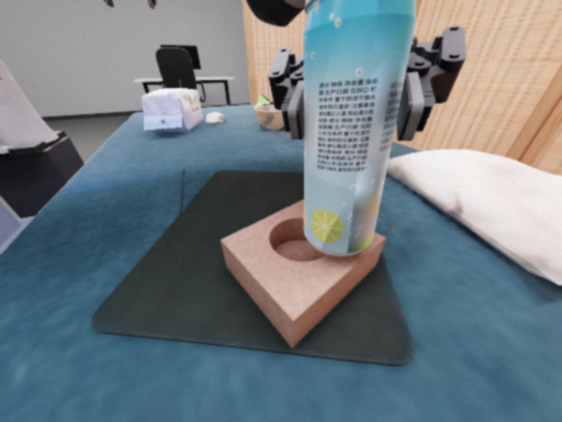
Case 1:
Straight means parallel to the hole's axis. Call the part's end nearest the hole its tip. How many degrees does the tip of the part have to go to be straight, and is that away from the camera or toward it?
4°, away from the camera
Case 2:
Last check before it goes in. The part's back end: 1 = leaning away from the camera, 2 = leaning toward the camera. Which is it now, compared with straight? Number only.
1
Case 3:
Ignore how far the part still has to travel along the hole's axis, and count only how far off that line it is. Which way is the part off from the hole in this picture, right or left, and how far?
Right, 29.9 mm
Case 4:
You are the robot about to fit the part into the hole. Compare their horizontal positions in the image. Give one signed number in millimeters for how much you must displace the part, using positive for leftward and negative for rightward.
+29.9 mm
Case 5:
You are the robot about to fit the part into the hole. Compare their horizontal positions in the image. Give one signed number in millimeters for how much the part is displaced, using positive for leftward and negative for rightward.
-29.9 mm
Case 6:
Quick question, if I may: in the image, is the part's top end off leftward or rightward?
It is off 4° leftward.
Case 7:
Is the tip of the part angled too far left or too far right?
Too far right
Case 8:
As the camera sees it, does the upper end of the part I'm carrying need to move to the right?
Yes
